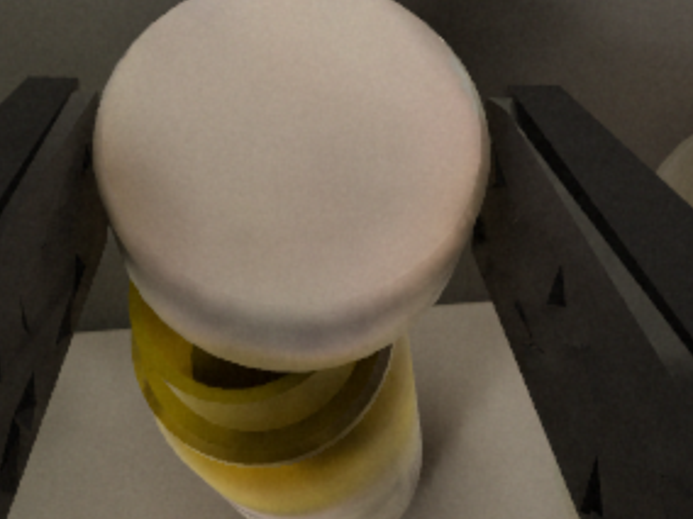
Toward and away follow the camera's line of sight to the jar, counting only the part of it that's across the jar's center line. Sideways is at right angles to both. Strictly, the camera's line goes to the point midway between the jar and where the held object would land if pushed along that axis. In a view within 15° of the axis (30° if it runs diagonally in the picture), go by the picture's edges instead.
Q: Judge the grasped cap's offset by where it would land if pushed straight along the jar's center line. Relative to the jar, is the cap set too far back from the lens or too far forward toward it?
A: Too far forward toward the lens, 3 mm.
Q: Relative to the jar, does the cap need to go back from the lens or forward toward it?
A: Back from the lens, 3 mm.
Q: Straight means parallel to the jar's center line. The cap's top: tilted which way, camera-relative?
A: Toward the camera.
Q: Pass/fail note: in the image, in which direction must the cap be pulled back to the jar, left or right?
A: Left
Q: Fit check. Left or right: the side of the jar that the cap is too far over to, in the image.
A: Right
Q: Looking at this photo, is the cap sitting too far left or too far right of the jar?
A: It's sitting too far right.
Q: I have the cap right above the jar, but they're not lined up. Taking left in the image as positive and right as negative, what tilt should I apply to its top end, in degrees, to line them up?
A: 7.5°
